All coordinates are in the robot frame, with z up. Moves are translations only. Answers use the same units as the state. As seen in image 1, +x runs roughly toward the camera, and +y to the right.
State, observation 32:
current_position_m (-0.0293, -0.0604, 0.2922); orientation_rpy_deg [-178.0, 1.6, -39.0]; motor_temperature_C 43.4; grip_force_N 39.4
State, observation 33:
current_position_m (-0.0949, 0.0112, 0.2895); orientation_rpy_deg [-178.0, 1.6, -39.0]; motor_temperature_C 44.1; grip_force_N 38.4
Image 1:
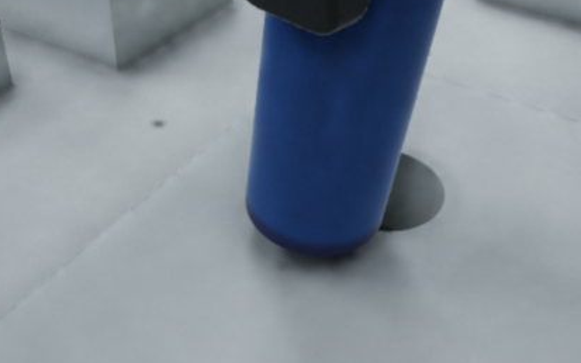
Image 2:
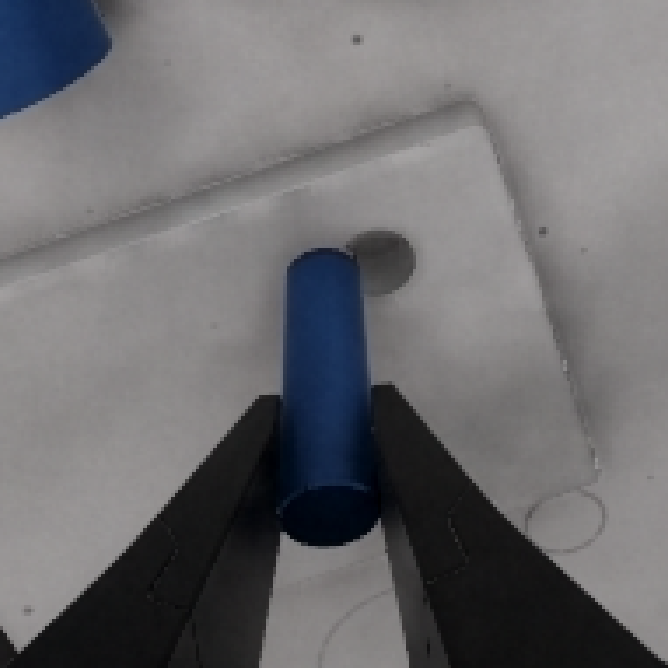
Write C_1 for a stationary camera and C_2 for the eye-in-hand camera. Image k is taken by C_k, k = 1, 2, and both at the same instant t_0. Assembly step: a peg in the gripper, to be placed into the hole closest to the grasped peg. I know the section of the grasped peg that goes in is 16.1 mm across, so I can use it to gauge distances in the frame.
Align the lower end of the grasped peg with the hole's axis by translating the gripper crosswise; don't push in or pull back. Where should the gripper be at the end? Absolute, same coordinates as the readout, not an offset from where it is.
(-0.1035, 0.0191, 0.2895)
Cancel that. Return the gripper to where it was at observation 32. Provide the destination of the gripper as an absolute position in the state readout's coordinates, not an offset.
(-0.0293, -0.0604, 0.2922)
